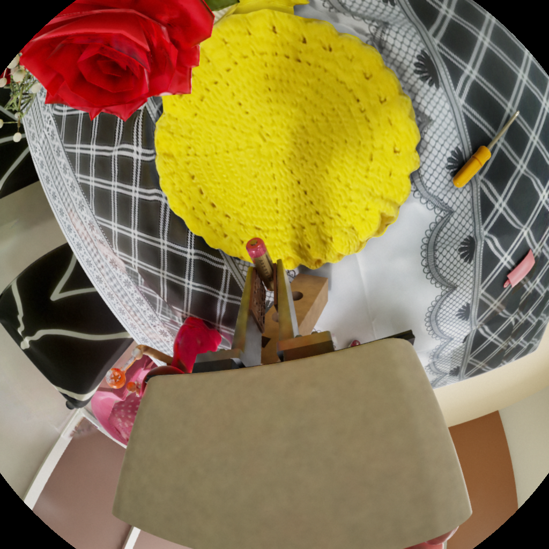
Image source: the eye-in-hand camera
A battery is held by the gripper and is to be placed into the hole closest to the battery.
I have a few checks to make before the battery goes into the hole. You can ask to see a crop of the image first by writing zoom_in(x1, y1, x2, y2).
zoom_in(210, 210, 350, 350)
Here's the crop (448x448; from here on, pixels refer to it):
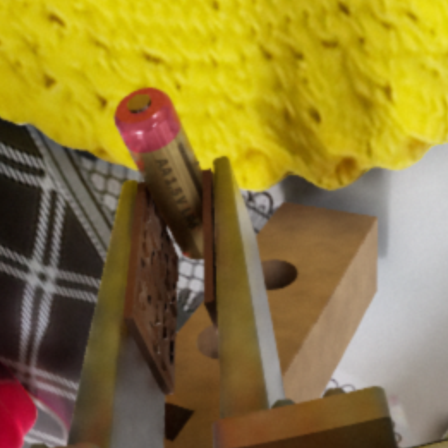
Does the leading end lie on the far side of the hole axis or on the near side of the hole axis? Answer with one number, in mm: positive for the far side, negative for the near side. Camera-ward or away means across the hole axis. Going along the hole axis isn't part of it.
-0.6
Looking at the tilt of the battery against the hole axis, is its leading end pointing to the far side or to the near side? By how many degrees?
17 deg to the far side
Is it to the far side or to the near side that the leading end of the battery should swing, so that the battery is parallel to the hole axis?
near side
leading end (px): [204, 240]
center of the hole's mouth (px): [224, 340]
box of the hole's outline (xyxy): [196, 322, 252, 359]
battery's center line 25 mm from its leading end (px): [174, 177]
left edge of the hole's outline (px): [195, 344]
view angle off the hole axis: 50 deg
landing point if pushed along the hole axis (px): [219, 342]
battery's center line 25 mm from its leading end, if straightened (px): [192, 156]
